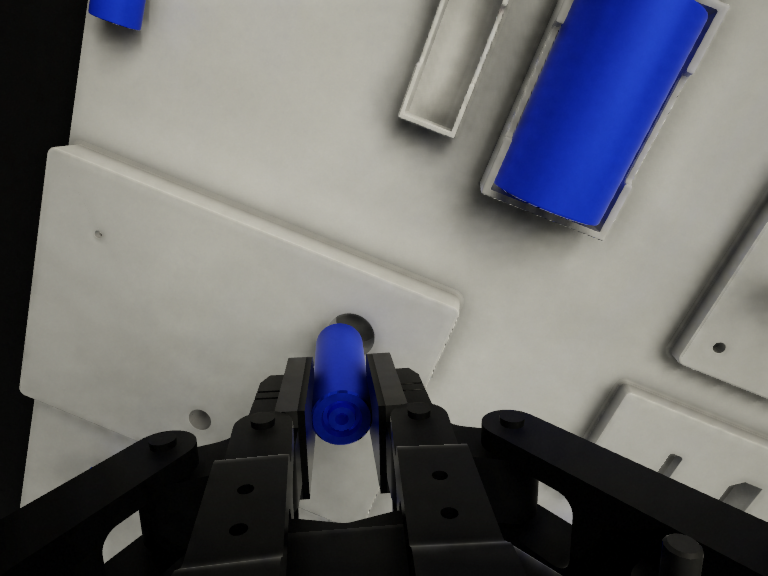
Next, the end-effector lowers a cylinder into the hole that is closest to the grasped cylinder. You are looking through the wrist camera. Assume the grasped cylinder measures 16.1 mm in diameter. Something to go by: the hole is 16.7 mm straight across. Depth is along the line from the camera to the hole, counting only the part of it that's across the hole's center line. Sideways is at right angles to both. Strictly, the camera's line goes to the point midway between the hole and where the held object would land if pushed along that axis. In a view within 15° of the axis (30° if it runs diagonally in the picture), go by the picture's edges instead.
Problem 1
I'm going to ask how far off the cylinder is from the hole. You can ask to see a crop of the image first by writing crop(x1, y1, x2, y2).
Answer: crop(220, 280, 420, 480)
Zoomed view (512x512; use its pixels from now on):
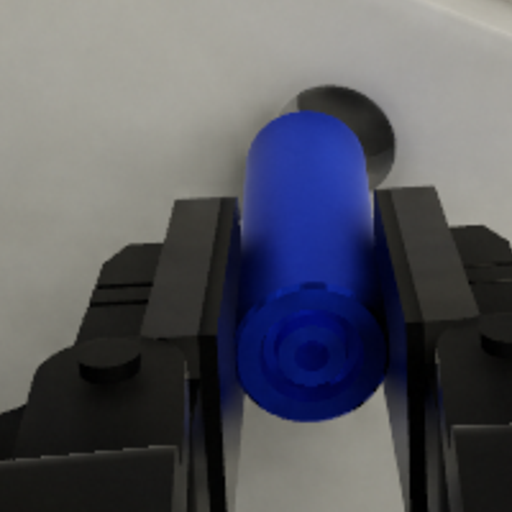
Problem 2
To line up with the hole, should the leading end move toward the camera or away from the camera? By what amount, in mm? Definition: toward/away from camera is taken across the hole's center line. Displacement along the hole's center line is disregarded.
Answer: Toward, 3.4 mm
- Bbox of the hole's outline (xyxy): [274, 86, 394, 199]
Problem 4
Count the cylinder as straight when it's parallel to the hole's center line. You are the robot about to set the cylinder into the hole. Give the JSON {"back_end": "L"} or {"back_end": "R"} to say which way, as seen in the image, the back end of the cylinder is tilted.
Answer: {"back_end": "R"}
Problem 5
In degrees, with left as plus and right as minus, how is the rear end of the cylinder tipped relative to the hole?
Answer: -11°
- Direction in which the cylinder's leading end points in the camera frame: [-0.09, -0.29, 0.95]
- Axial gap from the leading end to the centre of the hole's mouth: 3.0 mm
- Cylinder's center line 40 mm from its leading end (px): (310, 311)
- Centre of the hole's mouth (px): (334, 143)
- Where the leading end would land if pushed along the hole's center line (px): (310, 156)
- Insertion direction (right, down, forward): [0.15, -0.33, 0.93]
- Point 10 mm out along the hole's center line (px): (318, 175)
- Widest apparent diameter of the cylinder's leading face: 119 px
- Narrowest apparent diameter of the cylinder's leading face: 109 px
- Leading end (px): (305, 165)
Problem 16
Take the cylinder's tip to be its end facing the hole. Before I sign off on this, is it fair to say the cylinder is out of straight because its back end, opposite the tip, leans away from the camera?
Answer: No
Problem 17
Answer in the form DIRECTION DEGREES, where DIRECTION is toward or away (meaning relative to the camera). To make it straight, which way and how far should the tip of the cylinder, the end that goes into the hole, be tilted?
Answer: toward 8
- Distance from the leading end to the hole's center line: 3.9 mm
